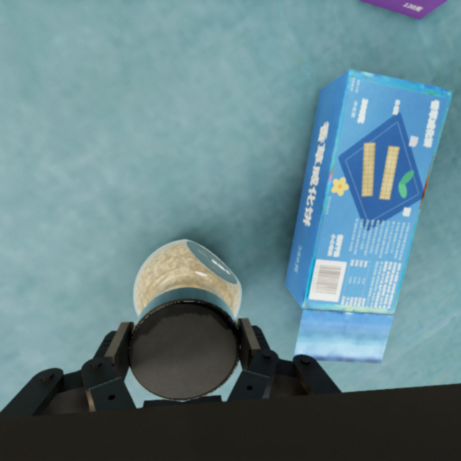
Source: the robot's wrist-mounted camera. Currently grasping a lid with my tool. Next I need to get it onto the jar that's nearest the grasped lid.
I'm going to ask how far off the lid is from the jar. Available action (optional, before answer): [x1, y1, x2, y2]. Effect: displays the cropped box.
[120, 210, 300, 390]
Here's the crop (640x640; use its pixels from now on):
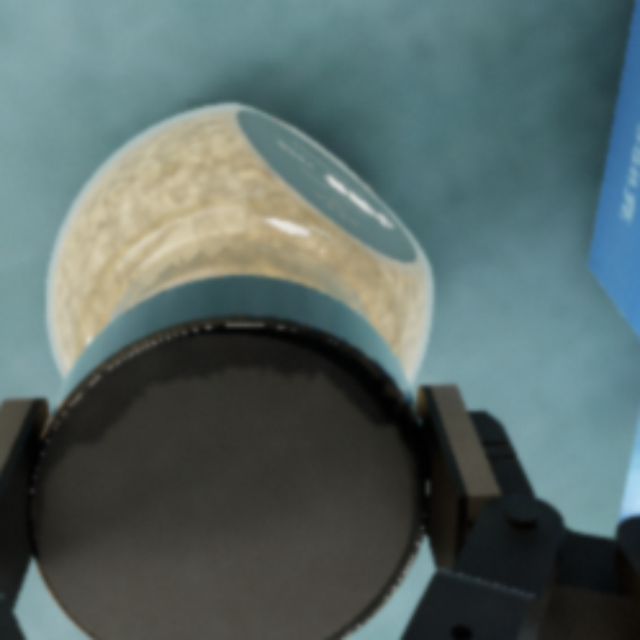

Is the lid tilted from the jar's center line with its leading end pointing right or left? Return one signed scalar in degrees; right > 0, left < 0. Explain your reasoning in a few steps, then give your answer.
Leading end at [237, 444]
10 mm back along its center line: [236, 476]
If it were straight, that would be at [235, 477]
The difference has a component of 0.8 px right
At about 5.85 px/mm, that's 0.8 / 5.85 = 0.1 mm
Its rear end leans asin(0.1 / 10) = 1° that way, so its leading end points left
Answer: -1

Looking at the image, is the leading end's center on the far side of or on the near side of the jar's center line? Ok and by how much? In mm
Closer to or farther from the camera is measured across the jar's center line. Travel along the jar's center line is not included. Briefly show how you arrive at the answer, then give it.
Leading end at [237, 444], jar at [237, 402]
Gap along the axis ≈ 25.0 mm
Pushed straight on, it lands at [241, 376]
Its miss has a component of 26.5 px to the near side
Scale that way ≈ 4.42 px/mm
Offset = 26.5 / 4.42 = 6.0 mm
Answer: Near side, 6.0 mm

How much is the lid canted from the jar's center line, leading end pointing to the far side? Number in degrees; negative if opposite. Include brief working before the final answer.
If it were straight, the lid would be seen about 32° from end-on
It's seen about 31° from end-on
Its rear end leans 32 - 31 = 1° to the near side, so its leading end points to the far side
Answer: 1
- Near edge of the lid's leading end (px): [249, 272]
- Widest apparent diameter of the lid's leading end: 370 px
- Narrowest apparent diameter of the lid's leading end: 329 px
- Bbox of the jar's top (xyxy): [88, 265, 383, 531]
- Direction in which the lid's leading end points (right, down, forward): [-0.13, -0.18, 0.97]
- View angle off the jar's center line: 30°
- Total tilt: 1°
